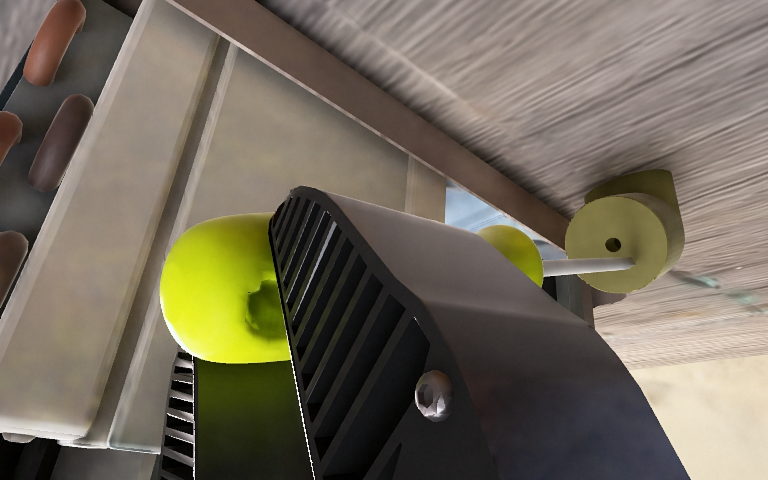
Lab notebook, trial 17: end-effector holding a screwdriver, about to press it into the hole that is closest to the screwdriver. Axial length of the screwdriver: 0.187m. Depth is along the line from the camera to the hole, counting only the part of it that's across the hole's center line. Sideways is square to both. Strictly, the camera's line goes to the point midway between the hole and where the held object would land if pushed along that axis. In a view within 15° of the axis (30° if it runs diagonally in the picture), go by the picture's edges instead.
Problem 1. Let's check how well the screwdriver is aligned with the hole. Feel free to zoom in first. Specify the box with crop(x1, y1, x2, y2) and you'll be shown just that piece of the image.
crop(580, 220, 690, 330)
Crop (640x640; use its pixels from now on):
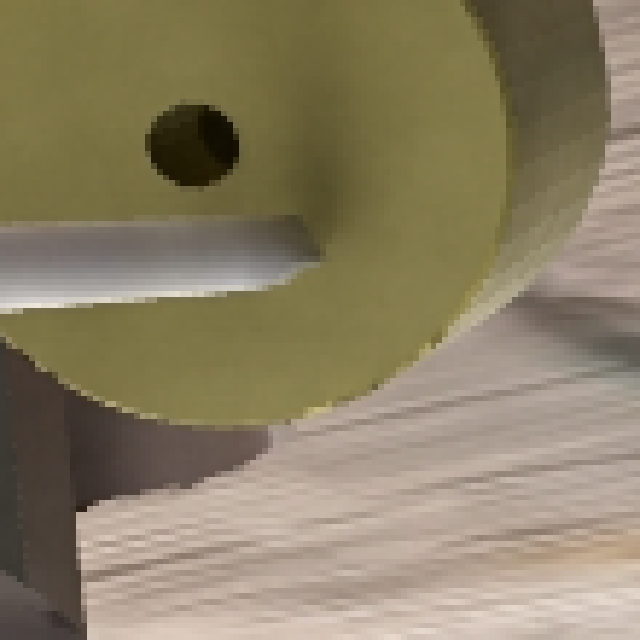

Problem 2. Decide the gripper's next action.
Tilt the screwdriver's tail end 8° toward the bottom of the picture, pivoting on its leading end. Shift the screwdriver 9.8 mm toward the top of the picture and 4.1 mm further from the camera. Then slide it straight in.
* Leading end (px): [311, 248]
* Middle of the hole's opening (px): [192, 145]
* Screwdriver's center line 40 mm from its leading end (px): [77, 264]
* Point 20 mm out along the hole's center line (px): [97, 180]
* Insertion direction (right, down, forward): [0.66, -0.11, 0.75]
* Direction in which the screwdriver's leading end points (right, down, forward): [0.71, 0.01, 0.71]
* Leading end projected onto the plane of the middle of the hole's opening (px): [314, 247]
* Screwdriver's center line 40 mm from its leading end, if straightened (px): [119, 344]
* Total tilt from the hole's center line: 8°
